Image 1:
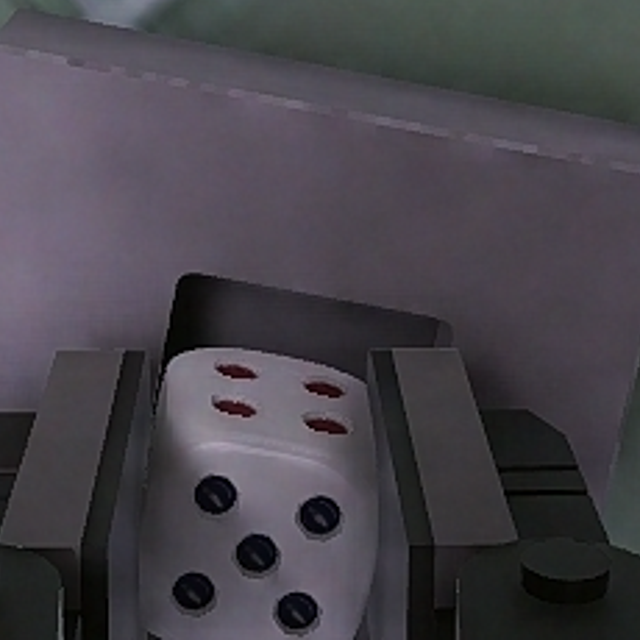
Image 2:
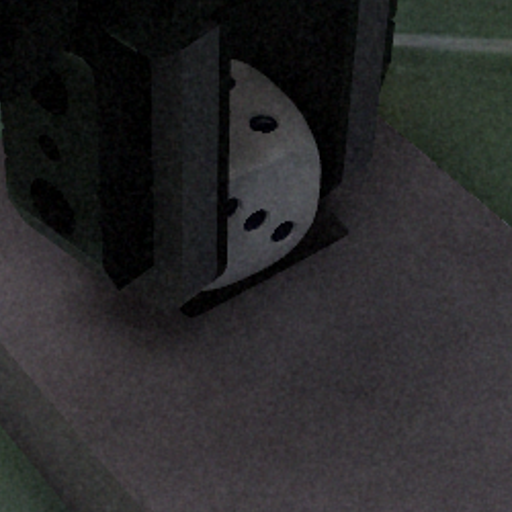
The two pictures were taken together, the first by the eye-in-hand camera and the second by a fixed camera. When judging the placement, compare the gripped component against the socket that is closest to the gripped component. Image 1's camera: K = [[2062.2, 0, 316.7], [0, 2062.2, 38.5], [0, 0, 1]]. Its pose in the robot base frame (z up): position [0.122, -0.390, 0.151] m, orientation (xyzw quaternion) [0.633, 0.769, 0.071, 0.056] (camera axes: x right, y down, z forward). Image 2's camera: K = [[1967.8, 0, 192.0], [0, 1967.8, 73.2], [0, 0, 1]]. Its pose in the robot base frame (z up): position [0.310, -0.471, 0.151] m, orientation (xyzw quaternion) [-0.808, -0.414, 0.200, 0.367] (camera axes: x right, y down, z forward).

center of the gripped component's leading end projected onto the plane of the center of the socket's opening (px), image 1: x=258, y=446
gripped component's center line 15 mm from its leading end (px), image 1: x=256, y=539
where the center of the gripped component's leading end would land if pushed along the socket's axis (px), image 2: x=207, y=236
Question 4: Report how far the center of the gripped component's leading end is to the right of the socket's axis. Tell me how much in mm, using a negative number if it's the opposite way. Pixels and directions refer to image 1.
-2.6
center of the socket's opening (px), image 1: x=291, y=427
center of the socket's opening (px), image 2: x=213, y=217
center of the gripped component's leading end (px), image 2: x=207, y=229
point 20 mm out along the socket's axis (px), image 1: x=288, y=531
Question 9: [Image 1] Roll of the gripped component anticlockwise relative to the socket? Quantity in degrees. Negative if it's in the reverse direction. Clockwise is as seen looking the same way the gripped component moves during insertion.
-1.4
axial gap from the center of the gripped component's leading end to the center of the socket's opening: 1.2 mm
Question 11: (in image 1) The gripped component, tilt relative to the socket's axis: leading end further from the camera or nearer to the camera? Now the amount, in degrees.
nearer, 2.7°
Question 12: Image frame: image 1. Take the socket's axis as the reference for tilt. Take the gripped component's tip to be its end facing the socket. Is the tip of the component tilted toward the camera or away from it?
toward
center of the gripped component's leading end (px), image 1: x=257, y=452
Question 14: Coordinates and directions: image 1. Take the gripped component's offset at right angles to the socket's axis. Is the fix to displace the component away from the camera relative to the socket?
No
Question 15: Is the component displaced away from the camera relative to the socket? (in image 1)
Yes
